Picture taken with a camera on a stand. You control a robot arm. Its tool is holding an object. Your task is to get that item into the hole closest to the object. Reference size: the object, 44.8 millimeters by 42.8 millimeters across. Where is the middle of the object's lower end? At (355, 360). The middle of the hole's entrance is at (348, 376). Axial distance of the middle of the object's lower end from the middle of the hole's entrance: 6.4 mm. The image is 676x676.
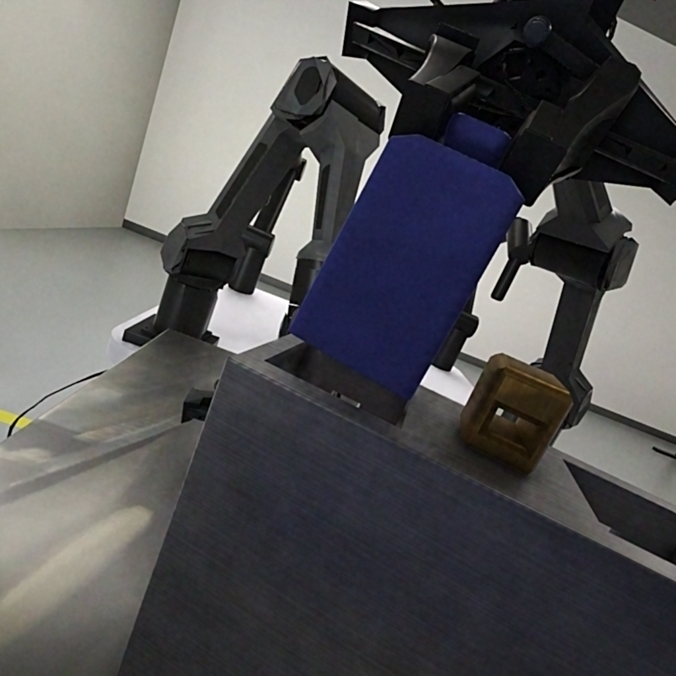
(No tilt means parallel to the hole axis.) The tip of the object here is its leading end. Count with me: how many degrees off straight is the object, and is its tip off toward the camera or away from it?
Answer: 8 degrees, toward the camera.

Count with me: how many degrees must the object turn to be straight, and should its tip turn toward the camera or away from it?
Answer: 8 degrees, away from the camera.

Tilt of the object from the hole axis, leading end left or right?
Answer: left

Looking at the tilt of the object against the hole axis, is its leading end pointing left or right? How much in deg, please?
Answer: left, 5°
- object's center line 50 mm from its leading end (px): (425, 234)
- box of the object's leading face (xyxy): [284, 330, 412, 402]
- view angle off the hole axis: 72°
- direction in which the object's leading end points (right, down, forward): [-0.47, 0.87, 0.11]
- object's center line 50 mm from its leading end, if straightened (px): (414, 226)
